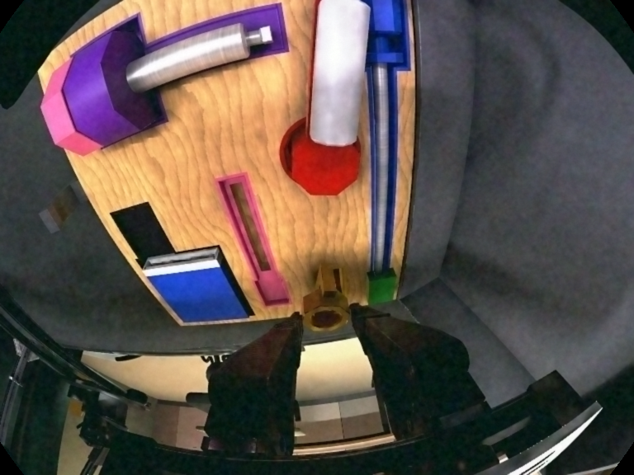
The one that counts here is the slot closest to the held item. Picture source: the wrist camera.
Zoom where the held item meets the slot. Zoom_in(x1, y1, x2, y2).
zoom_in(250, 210, 370, 330)
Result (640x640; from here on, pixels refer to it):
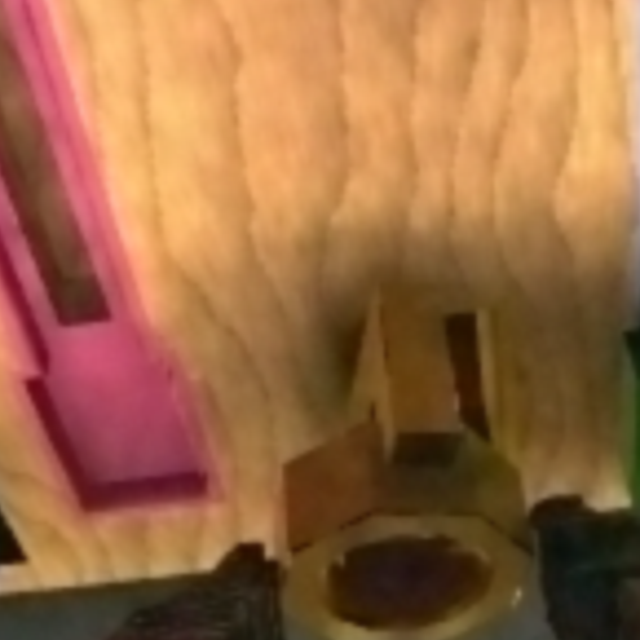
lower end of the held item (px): x=381, y=387
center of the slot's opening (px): x=463, y=420
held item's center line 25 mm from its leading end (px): x=402, y=561
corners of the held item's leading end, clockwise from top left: x=375, y=278, x=438, y=281, x=386, y=480, x=332, y=479
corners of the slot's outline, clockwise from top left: x=411, y=323, x=493, y=310, x=507, y=501, x=437, y=512
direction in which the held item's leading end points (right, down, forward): [-0.08, -0.63, 0.78]
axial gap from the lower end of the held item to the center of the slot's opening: 1 mm
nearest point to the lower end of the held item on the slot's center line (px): x=464, y=426
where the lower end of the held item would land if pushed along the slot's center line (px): x=380, y=381
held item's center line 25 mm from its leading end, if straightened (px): x=406, y=563

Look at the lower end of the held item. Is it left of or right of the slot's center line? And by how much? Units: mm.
left, 9 mm

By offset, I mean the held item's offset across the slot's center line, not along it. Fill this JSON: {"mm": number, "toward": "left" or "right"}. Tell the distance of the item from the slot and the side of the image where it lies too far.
{"mm": 9, "toward": "left"}

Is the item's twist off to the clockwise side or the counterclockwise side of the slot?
clockwise

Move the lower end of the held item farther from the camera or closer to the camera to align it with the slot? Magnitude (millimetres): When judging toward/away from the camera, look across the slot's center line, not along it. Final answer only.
farther, 10 mm

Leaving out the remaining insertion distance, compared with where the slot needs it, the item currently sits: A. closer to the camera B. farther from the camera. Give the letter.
A

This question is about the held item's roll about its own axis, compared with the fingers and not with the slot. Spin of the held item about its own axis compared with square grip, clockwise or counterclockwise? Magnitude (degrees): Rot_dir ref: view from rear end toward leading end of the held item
clockwise, 12 deg

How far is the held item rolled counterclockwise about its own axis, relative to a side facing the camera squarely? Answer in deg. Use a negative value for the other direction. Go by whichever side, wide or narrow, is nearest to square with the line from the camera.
-13
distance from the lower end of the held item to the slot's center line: 14 mm
